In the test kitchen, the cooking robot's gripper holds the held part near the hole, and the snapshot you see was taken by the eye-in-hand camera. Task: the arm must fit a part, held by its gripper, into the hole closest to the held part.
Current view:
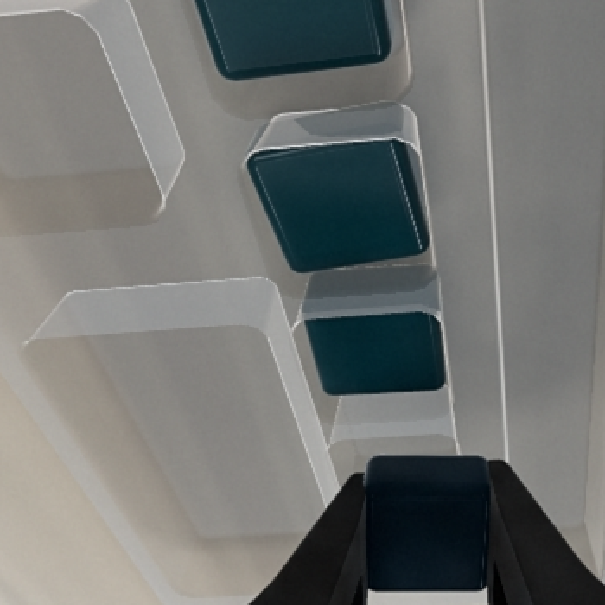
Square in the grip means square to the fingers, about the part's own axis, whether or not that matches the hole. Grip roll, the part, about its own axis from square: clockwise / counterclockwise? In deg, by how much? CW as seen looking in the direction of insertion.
clockwise, 1°
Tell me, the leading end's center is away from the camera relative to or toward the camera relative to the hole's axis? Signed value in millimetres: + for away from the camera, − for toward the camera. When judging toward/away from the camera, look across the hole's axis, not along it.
0
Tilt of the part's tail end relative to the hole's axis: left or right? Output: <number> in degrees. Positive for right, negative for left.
0
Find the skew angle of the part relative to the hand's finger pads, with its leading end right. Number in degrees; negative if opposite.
-1
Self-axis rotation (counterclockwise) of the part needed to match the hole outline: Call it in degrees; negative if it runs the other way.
7
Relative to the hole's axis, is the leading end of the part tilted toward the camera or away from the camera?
away
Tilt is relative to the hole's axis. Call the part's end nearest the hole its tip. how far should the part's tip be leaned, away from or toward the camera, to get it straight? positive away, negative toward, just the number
-18°
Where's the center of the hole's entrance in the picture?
(398, 479)
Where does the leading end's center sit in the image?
(427, 500)
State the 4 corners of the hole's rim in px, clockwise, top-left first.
(322, 442), (456, 434), (465, 512), (346, 519)
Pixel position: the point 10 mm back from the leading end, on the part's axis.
(427, 546)
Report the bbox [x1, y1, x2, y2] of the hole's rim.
[322, 434, 465, 519]
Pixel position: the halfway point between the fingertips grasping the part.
(428, 495)
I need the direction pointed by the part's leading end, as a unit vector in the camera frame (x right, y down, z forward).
[-0.02, -0.28, 0.96]
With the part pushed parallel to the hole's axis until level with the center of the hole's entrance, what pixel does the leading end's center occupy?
(427, 478)
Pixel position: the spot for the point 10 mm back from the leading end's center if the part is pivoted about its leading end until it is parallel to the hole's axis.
(426, 560)
